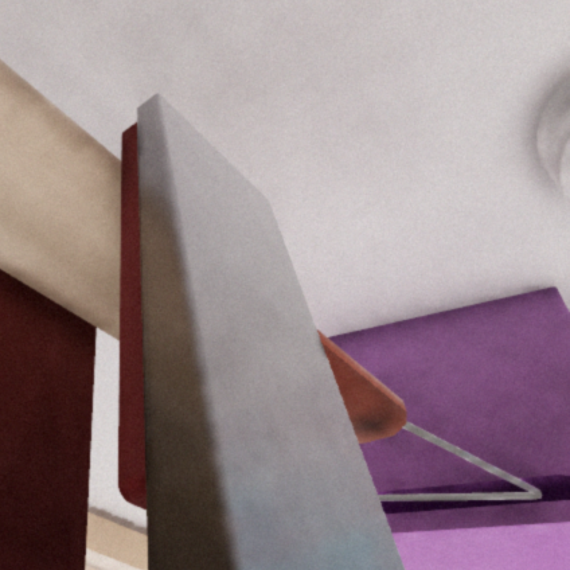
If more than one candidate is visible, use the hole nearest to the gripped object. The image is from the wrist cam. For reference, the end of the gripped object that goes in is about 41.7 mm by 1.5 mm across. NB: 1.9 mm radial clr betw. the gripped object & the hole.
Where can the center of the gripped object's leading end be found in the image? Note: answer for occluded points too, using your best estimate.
[441, 497]
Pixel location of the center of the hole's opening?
[467, 495]
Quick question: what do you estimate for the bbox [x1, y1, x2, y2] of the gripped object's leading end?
[356, 493, 544, 501]
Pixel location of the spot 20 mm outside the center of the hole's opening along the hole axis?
[441, 453]
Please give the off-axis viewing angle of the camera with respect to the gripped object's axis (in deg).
23
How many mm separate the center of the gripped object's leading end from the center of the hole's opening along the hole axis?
8 mm
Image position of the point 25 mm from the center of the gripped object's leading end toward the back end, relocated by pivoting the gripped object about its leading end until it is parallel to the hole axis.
[404, 442]
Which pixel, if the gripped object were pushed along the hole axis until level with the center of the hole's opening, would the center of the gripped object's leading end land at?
[452, 514]
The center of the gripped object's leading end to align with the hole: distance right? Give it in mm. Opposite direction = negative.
+5
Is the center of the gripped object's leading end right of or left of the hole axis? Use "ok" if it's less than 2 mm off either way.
left
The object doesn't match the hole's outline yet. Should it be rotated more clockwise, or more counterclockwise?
It should be rotated more counterclockwise.
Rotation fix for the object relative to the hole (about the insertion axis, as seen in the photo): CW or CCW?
CCW
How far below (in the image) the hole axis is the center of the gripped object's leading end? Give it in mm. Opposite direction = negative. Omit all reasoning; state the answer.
+3
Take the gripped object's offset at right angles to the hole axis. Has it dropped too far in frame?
Yes
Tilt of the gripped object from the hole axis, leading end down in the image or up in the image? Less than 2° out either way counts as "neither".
up
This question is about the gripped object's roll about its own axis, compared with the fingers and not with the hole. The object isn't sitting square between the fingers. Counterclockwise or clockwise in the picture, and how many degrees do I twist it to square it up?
Counterclockwise, 14°
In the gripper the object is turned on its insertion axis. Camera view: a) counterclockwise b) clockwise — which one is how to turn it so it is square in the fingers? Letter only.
a
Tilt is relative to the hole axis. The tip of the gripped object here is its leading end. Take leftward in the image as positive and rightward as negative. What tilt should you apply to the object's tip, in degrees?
9°
